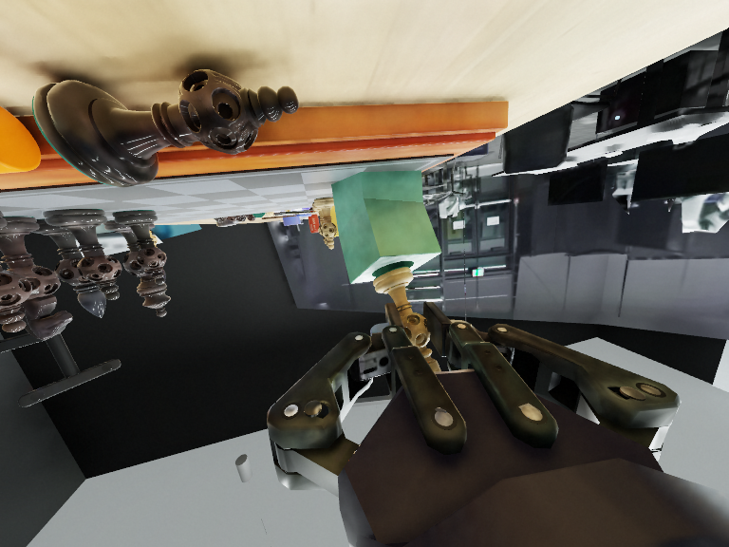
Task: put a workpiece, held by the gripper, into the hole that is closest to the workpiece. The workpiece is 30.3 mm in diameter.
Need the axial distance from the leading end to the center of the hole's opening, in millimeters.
4.4 mm
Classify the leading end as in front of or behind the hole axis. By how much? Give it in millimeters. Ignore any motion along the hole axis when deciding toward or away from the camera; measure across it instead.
Hard to tell from this view: somewhere between 10.0 mm in front and 3.0 mm behind. I'd look again from closer, or from another side.
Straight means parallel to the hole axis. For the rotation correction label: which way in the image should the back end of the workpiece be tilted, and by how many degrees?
Left, 4°
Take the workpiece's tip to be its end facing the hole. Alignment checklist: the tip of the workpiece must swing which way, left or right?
right
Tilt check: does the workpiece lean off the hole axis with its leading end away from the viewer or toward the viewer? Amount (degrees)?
Toward, 1°
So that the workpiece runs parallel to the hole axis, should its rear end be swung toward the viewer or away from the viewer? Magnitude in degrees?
Toward, 1°
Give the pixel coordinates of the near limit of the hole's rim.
(391, 263)
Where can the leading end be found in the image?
(390, 274)
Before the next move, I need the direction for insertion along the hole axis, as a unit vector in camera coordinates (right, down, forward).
[-0.25, -0.93, 0.28]
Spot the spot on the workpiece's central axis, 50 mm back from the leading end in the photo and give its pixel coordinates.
(415, 339)
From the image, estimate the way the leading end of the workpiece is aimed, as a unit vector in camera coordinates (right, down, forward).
[-0.32, -0.91, 0.26]
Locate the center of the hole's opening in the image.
(392, 269)
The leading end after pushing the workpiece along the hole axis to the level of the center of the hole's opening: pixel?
(389, 268)
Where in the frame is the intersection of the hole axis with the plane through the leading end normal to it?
(394, 274)
